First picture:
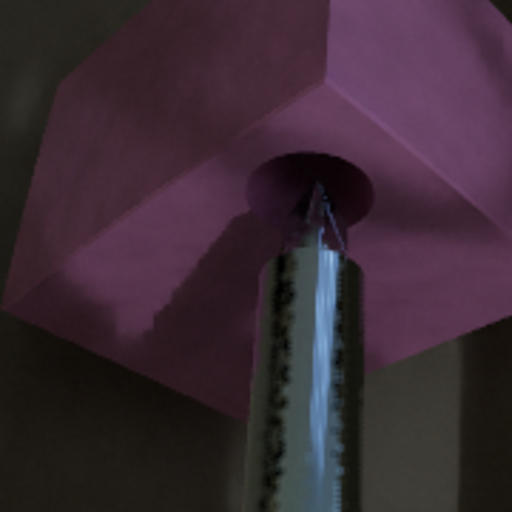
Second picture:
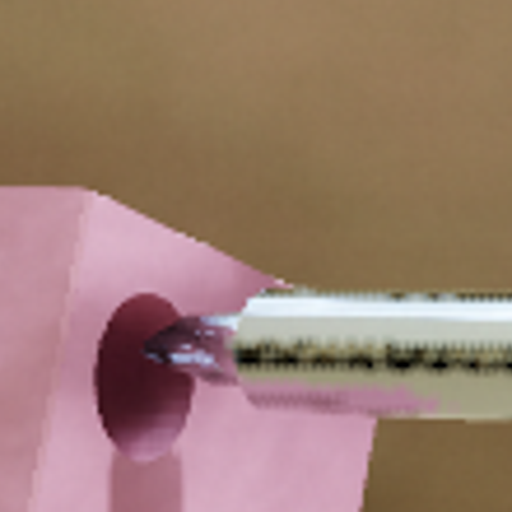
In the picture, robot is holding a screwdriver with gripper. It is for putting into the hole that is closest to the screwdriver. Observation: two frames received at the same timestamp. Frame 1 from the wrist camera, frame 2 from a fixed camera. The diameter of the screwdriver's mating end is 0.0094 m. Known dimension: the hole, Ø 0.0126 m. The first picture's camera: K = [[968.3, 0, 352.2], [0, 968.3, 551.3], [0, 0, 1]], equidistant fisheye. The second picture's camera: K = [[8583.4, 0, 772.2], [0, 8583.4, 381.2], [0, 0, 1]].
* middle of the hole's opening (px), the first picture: [309, 195]
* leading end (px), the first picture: [317, 184]
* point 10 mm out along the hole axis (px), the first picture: [305, 277]
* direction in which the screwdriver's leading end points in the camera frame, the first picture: [0.02, -0.94, 0.34]
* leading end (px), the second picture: [145, 348]
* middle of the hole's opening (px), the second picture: [144, 377]
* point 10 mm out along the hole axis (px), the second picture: [254, 381]
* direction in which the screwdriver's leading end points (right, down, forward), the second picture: [-0.85, -0.02, 0.53]
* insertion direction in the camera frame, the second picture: [-0.85, -0.03, 0.53]
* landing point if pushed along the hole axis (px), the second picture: [142, 348]
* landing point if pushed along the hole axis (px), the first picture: [317, 182]

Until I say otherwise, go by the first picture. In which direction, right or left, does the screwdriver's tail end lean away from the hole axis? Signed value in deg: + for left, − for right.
0

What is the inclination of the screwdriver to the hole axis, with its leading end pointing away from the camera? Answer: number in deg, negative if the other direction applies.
+1

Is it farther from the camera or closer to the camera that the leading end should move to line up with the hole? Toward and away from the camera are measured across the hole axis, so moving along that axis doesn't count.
farther

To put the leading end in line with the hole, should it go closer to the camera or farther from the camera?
farther

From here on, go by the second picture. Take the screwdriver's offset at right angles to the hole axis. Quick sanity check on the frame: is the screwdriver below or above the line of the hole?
Above
